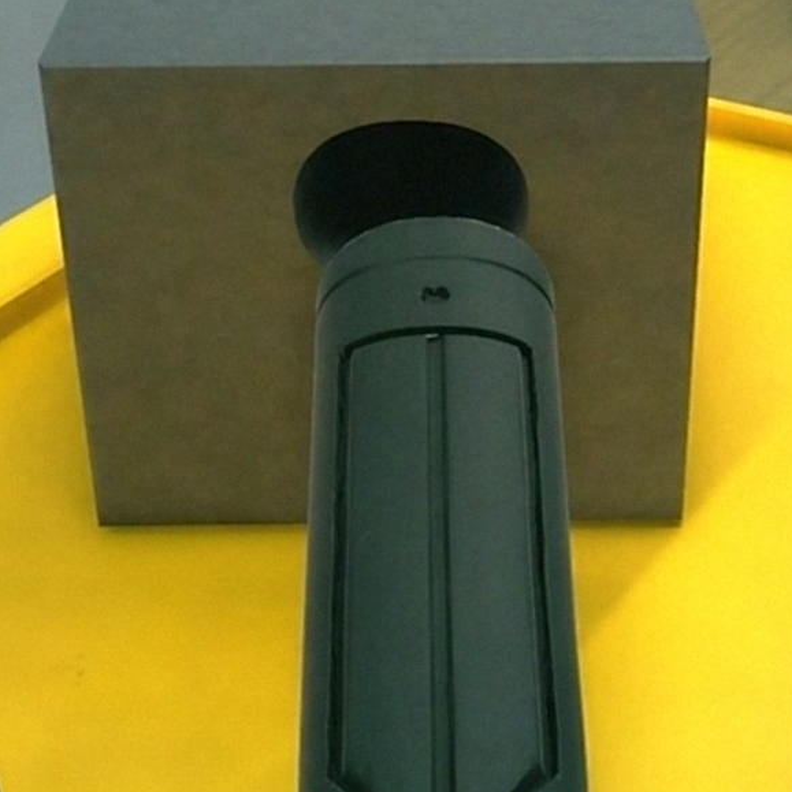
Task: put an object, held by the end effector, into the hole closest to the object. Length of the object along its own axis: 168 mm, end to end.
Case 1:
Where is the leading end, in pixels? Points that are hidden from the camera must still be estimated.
(436, 284)

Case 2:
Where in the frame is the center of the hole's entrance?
(411, 207)

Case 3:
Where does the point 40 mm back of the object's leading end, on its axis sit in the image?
(438, 662)

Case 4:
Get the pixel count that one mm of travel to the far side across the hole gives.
9.9

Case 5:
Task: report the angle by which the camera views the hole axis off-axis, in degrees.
27°

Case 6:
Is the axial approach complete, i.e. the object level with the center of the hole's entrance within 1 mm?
no

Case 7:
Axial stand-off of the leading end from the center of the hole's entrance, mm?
21.5 mm

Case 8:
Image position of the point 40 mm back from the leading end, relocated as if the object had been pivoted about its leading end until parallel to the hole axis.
(432, 601)

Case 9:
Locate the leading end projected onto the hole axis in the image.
(406, 327)

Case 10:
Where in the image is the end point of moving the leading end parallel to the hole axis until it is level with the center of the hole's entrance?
(437, 167)

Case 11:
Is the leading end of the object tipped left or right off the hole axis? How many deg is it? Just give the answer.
left, 1°

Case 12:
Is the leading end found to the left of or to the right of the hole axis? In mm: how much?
right, 2.3 mm

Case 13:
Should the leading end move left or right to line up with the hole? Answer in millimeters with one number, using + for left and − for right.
2.3

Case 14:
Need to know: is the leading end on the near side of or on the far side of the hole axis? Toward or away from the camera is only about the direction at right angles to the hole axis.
near side

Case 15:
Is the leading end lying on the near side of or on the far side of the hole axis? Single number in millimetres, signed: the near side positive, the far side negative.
4.0

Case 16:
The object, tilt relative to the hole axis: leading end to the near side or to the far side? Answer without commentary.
near side

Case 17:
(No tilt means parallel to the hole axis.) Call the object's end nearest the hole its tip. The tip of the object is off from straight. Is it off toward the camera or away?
toward

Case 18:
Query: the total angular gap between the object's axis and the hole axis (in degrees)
7°
